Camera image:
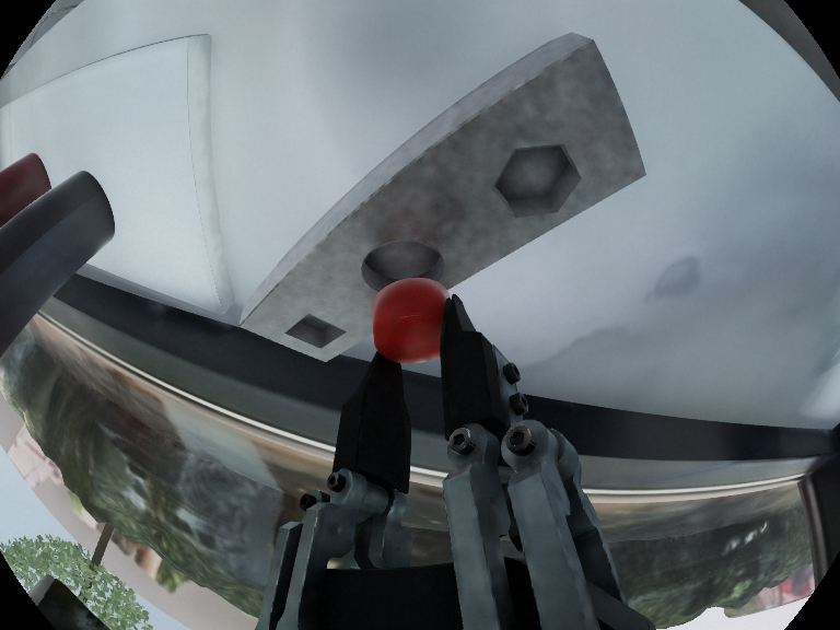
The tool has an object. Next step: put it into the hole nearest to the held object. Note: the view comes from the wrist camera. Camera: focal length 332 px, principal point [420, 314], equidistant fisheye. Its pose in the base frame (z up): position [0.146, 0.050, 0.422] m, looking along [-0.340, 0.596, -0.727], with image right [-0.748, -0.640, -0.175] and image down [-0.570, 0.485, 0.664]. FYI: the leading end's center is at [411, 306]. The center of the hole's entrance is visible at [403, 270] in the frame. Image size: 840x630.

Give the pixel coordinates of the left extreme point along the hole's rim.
[361, 274]
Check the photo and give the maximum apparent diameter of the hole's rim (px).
84 px
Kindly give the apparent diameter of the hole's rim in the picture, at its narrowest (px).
57 px
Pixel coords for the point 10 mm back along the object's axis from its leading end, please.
[414, 326]
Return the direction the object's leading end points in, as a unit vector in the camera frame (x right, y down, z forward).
[-0.16, -0.77, 0.62]
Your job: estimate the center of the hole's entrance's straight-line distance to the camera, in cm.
13.3 cm
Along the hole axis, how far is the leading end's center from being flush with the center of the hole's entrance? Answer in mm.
13.4 mm
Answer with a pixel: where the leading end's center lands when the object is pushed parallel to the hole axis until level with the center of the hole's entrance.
[408, 280]
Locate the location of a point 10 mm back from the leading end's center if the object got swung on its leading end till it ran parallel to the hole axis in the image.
[412, 327]
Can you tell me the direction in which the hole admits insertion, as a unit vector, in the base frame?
[0.33, 0.00, -0.94]
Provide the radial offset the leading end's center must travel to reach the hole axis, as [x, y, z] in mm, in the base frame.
[5.2, -3.3, 1.8]
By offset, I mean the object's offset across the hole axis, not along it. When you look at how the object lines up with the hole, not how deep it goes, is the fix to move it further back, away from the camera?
No
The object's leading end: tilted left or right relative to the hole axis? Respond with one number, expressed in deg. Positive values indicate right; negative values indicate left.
-5
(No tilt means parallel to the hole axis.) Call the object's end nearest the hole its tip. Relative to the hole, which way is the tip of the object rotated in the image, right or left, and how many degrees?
Left, 5 degrees
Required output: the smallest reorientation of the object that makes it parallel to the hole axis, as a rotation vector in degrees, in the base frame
[-5, 1, -2]
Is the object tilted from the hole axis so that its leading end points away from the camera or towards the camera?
Away
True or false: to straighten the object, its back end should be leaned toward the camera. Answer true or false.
false
